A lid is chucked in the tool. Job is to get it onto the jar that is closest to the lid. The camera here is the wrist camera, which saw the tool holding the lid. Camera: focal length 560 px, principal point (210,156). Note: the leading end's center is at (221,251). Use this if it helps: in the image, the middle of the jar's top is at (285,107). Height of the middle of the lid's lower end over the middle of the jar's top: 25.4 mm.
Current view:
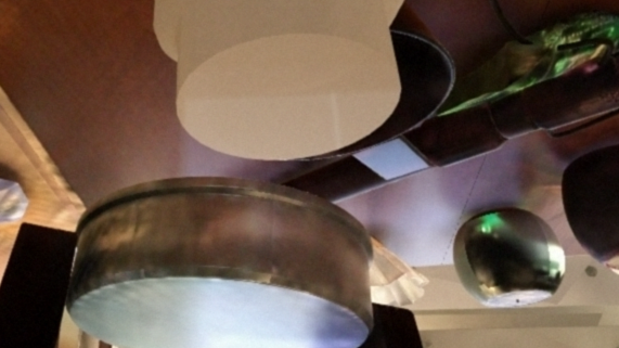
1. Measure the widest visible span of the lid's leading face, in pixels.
295

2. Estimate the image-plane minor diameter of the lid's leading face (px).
123

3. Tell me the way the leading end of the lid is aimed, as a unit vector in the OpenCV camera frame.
[0.08, -0.84, 0.54]

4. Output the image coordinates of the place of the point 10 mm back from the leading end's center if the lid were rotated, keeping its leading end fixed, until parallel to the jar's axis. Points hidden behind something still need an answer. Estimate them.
(222,318)

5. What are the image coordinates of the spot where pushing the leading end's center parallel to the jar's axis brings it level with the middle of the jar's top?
(220,109)

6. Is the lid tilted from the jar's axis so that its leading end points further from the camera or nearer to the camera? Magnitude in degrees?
5 deg further

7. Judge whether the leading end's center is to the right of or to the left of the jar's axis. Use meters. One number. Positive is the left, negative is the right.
0.0112

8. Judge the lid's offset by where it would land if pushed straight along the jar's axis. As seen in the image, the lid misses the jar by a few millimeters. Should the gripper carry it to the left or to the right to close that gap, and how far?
To the right, 11.2 mm
